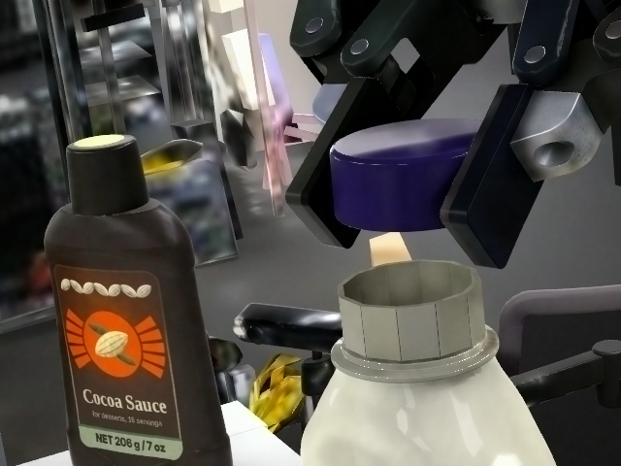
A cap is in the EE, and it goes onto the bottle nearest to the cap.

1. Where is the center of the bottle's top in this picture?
(408, 282)

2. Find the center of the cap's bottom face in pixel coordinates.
(421, 207)

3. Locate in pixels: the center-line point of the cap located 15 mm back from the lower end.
(414, 146)

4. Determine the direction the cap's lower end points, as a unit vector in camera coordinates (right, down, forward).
[0.12, 0.95, 0.29]

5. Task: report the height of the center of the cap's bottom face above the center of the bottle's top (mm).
19 mm

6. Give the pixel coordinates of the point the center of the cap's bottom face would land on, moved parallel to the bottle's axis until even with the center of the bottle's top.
(428, 283)

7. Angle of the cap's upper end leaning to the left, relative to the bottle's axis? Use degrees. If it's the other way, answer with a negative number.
0

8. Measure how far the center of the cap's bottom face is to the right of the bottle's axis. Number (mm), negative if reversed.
5

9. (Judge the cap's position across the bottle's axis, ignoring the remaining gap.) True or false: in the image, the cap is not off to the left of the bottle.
True

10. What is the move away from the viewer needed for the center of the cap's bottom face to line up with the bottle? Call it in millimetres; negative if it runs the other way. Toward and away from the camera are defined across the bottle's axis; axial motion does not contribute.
2

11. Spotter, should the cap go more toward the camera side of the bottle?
No
